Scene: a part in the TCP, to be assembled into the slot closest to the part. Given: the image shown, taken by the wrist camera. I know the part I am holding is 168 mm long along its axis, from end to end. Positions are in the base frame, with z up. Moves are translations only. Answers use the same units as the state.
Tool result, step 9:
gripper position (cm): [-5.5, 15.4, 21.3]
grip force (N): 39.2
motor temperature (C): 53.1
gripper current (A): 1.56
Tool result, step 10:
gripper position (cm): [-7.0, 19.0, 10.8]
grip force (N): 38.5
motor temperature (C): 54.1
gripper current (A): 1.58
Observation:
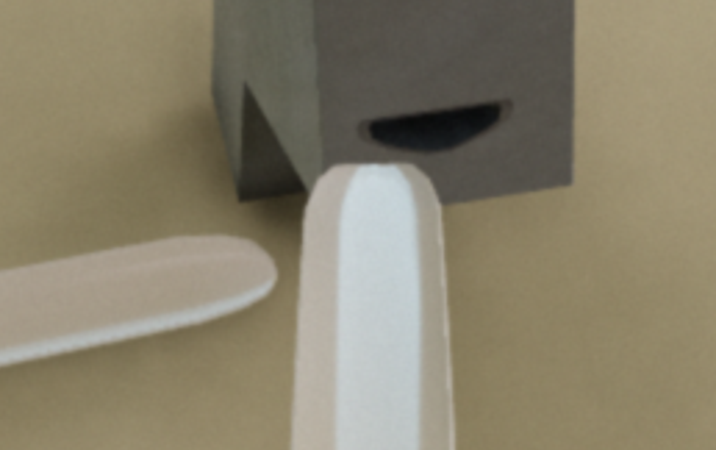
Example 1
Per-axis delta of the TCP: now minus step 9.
[-1.5, 3.6, -10.5]
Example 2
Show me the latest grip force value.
38.5 N
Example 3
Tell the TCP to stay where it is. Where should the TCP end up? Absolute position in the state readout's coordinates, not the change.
[-7.0, 19.0, 10.8]
